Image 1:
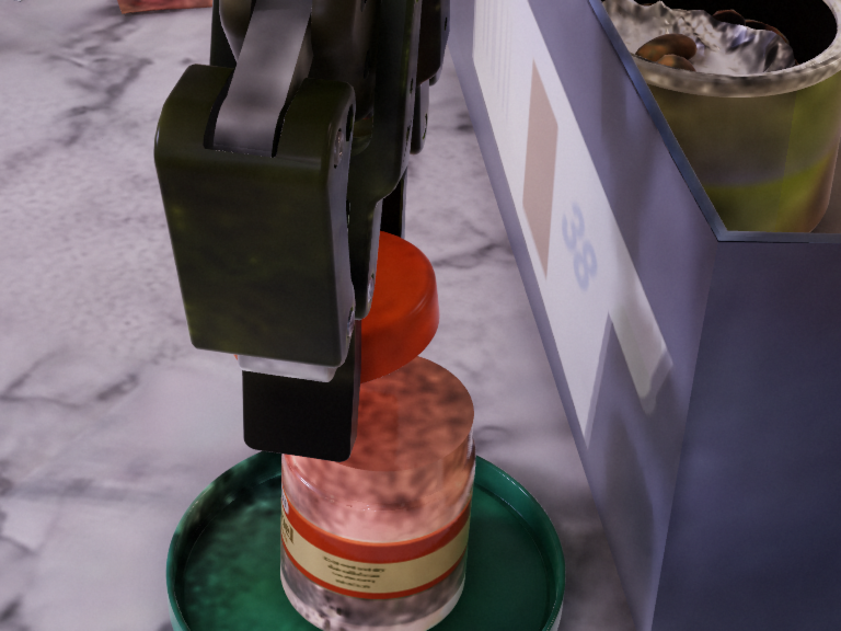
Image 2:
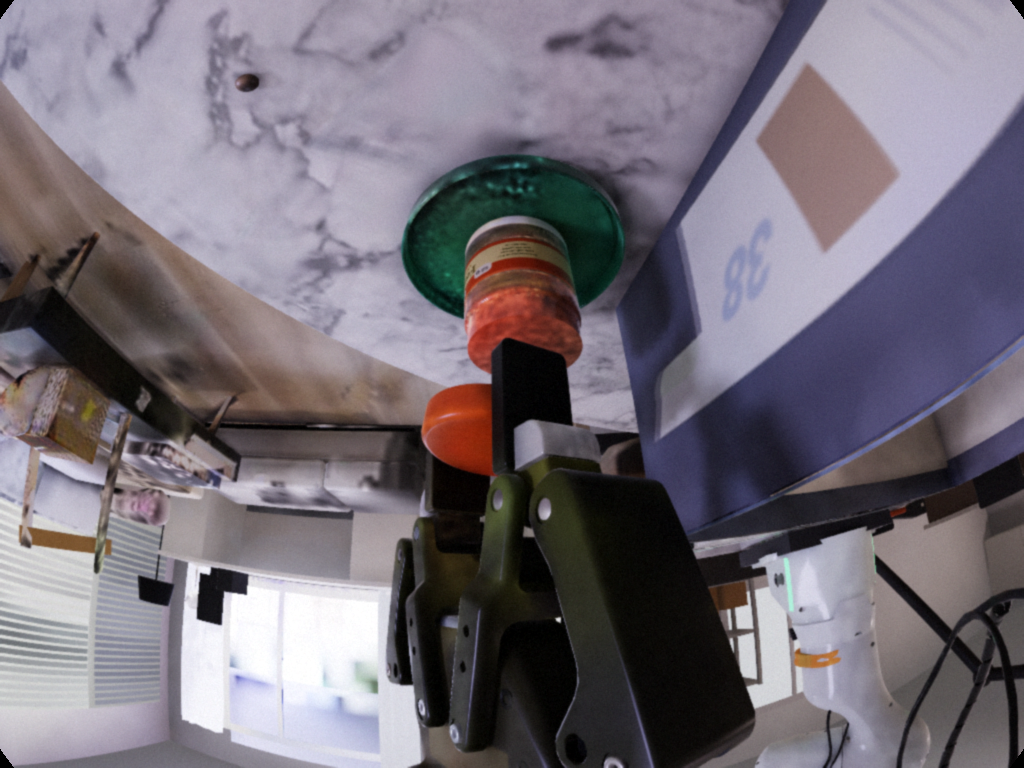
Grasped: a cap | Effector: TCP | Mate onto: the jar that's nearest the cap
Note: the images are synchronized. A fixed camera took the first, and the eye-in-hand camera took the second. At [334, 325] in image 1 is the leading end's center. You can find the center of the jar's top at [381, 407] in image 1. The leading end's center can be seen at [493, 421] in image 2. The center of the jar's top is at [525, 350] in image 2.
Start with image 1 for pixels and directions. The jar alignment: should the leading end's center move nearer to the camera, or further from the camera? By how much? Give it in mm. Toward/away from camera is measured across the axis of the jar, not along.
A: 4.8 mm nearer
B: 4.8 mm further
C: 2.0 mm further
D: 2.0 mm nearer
B
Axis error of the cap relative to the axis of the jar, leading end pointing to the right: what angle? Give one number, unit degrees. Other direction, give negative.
9
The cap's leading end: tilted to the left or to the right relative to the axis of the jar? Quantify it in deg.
right, 9°
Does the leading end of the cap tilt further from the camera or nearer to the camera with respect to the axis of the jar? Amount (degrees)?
nearer, 2°
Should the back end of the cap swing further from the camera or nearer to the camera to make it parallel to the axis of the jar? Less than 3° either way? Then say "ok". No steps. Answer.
ok
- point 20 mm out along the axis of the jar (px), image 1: [384, 334]
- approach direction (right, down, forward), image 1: [-0.04, 0.79, 0.61]
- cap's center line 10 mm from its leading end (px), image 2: [489, 450]
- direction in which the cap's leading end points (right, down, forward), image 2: [0.10, -0.82, 0.56]
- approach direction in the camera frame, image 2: [-0.03, -0.87, 0.49]
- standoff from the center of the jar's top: 25.8 mm
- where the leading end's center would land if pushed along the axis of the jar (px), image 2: [492, 353]
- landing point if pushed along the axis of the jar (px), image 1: [333, 421]
